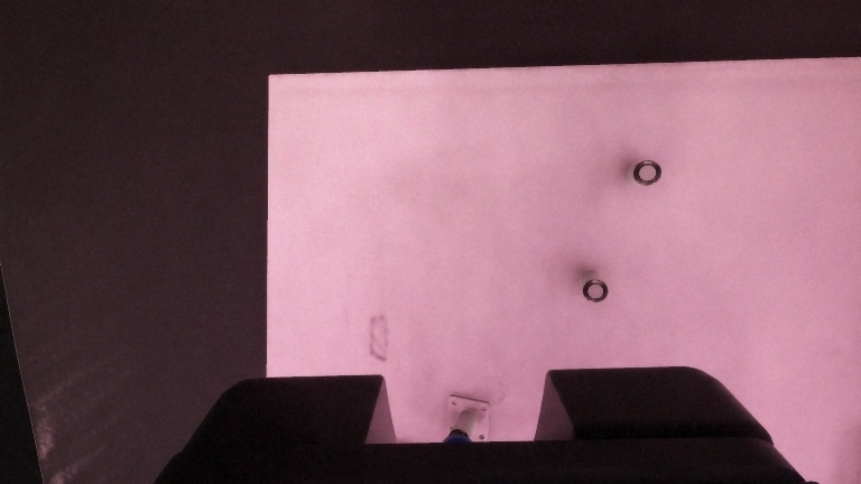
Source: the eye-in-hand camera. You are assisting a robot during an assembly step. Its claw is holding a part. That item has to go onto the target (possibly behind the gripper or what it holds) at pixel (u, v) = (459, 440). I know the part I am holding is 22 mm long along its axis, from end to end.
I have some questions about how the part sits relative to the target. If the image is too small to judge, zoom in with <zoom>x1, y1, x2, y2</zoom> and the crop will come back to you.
<zoom>420, 364, 540, 484</zoom>
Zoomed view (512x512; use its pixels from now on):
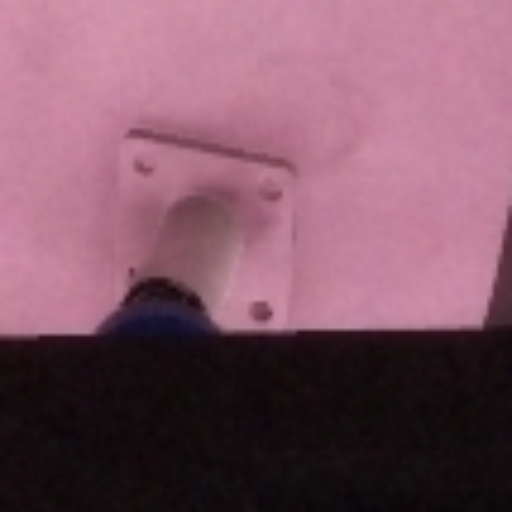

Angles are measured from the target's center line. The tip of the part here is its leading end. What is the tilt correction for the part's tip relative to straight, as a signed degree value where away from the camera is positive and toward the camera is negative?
-15°

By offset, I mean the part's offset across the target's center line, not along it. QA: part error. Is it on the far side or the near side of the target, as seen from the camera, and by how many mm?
Far side, 3.6 mm

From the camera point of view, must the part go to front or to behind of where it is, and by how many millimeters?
To front, 3.6 mm
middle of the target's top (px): (164, 325)
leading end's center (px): (158, 380)
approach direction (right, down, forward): [0.30, -0.10, 0.95]
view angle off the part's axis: 23°
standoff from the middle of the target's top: 2.2 mm
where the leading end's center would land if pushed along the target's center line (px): (164, 366)
